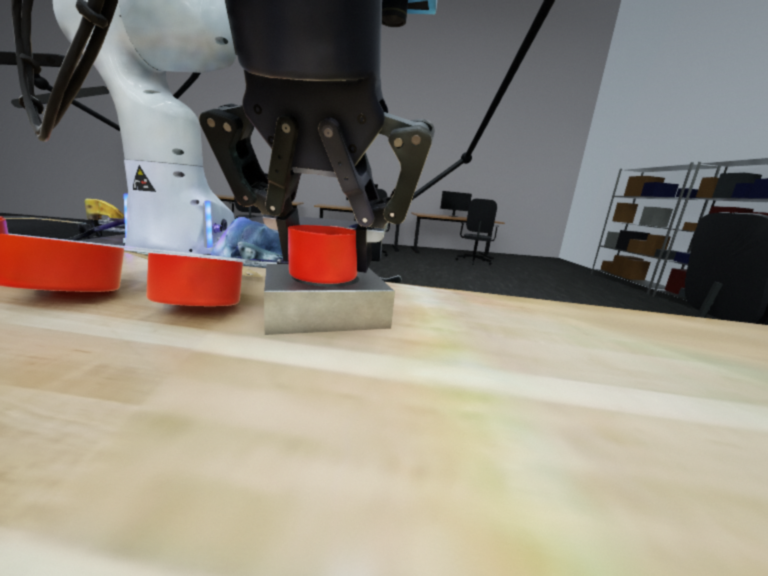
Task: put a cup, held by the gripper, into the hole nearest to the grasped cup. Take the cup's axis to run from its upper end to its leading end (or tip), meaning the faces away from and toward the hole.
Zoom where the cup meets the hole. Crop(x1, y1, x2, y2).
crop(250, 210, 390, 350)
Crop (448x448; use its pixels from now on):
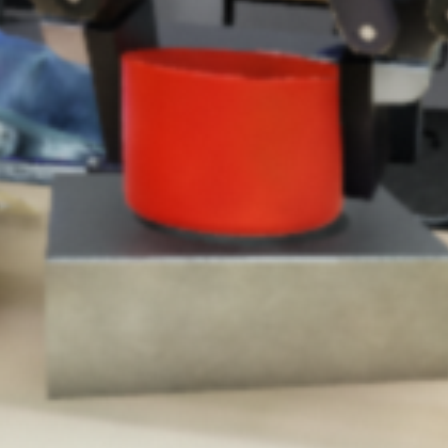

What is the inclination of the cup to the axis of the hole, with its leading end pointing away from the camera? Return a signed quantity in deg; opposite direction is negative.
0

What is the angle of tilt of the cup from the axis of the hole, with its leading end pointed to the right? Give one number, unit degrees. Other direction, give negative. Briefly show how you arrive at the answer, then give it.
Leading end at [235, 210]
30 mm back along its center line: [241, 84]
If it were straight, that would be at [240, 84]
The difference has a component of 0.8 px to the right
At about 4.4 px/mm, that's 0.8 / 4.4 = 0.2 mm
Its upper end leans asin(0.2 / 30) = 0° that way
Answer: 0
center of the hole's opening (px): [243, 214]
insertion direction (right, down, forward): [-0.09, 0.96, 0.28]
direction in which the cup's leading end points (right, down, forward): [-0.10, 0.96, 0.27]
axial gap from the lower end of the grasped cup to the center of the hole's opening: 3.5 mm
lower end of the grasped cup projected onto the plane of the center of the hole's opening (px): [234, 224]
